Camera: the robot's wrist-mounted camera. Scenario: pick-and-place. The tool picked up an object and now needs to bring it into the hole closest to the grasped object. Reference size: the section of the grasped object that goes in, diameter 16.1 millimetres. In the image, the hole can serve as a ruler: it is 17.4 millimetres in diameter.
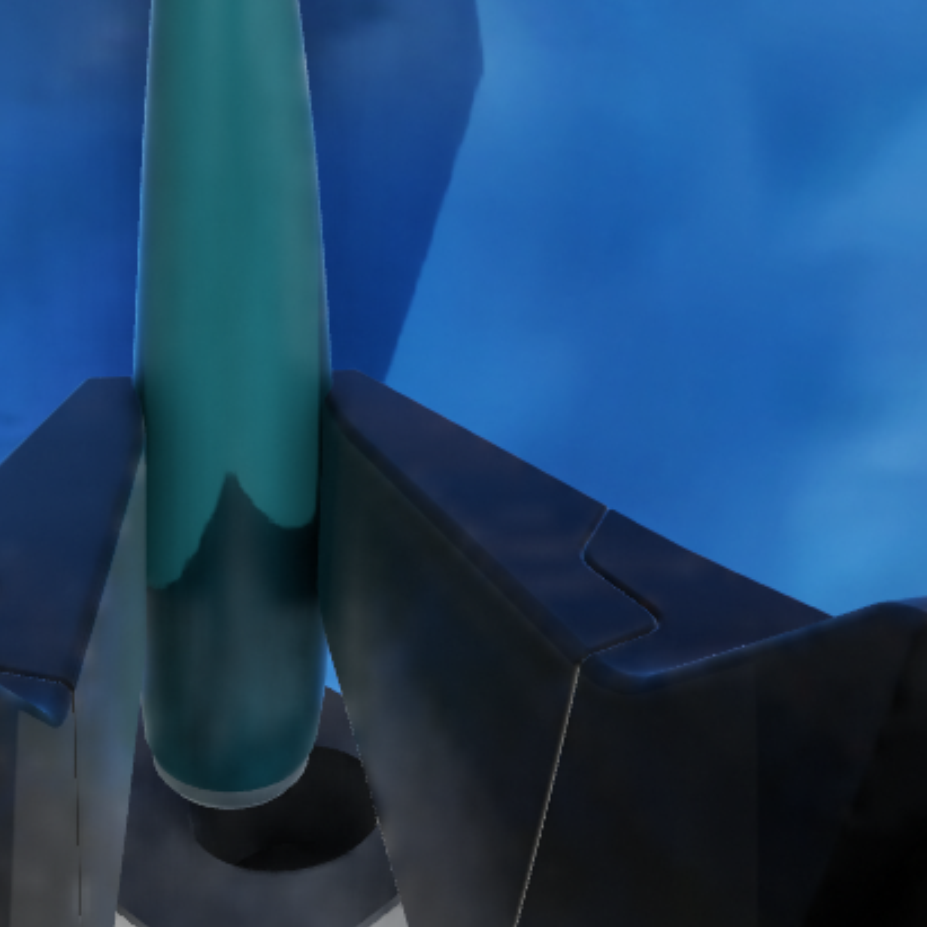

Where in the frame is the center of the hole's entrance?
(286, 805)

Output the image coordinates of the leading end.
(230, 772)

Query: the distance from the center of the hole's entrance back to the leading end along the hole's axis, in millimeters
2.9 mm

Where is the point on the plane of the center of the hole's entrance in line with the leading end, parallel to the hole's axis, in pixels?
(233, 797)

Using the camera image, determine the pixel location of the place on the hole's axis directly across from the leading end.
(283, 779)

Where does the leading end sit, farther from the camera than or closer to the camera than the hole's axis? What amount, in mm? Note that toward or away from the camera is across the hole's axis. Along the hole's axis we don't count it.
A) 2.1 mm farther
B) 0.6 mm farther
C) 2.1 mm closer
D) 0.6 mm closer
A

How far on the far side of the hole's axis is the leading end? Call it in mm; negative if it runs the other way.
2.1

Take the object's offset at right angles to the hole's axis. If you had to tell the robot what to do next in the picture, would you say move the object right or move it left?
I'd say move it right.

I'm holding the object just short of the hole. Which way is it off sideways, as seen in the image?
Left.

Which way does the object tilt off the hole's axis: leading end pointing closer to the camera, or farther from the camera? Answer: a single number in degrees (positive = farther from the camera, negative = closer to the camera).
1

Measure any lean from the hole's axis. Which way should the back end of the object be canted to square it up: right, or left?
It should be canted left.

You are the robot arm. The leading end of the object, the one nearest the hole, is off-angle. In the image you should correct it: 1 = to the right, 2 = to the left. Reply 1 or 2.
1
